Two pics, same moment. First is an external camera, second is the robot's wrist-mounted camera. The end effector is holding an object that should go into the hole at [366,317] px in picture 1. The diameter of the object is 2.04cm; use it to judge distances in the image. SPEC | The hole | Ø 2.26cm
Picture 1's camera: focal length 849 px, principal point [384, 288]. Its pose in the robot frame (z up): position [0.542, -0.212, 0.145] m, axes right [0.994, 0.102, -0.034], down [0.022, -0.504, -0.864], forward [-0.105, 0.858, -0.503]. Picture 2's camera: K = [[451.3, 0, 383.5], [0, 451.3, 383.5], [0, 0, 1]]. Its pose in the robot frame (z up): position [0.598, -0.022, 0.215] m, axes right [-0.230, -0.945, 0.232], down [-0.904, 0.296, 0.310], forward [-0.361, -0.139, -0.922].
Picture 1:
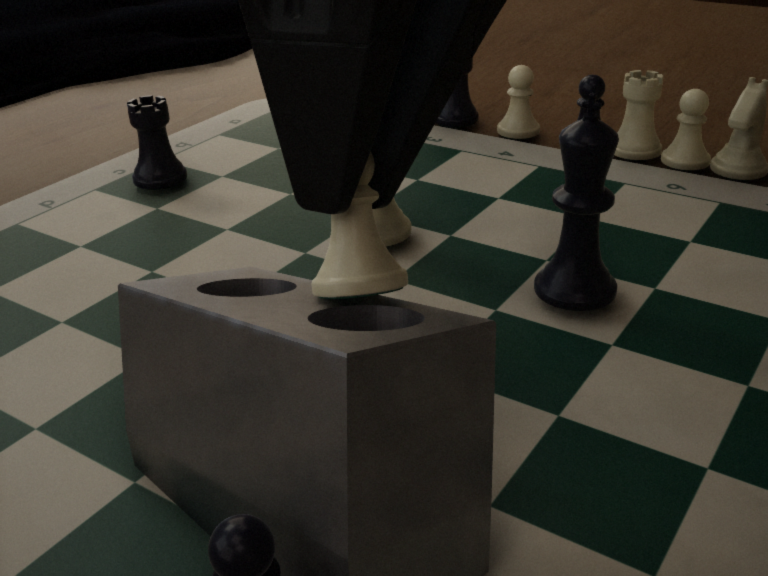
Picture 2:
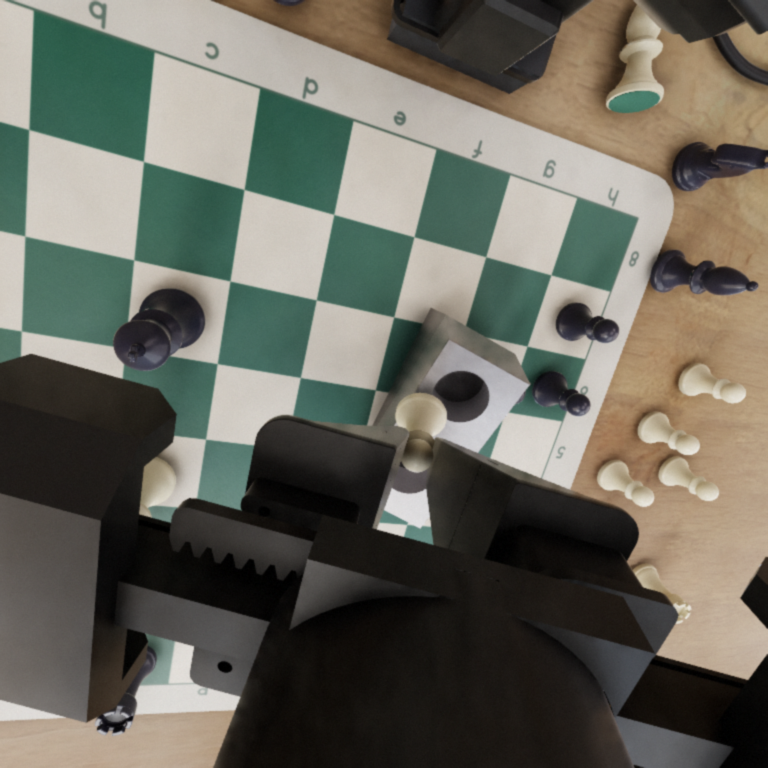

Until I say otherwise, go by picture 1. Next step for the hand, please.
Swing the object's back end 6 degrees right and 4 degrees toward the camera, pivoting on its leading end. Move the object 1.1 mm right and 16.8 mm toward the camera. Then slide it straight in.

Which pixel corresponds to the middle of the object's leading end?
[361, 291]

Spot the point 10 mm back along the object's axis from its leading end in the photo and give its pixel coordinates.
[355, 245]

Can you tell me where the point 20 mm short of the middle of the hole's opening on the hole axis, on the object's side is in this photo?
[366, 213]

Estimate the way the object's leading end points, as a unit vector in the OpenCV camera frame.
[0.11, 0.99, 0.11]

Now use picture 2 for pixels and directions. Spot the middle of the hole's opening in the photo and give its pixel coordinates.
[460, 397]

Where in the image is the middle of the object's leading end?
[421, 413]

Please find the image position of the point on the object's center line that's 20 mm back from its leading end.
[418, 443]

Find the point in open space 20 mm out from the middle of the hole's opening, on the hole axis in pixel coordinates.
[463, 420]

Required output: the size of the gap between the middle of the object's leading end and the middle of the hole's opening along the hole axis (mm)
1.7

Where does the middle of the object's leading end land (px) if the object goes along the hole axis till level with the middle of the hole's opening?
[421, 411]

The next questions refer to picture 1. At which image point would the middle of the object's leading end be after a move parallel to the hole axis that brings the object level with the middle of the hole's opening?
[361, 299]

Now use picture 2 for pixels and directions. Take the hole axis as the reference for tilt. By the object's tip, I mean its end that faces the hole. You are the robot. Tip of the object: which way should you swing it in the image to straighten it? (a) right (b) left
b

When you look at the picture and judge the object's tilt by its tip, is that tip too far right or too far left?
The tip is too far right.
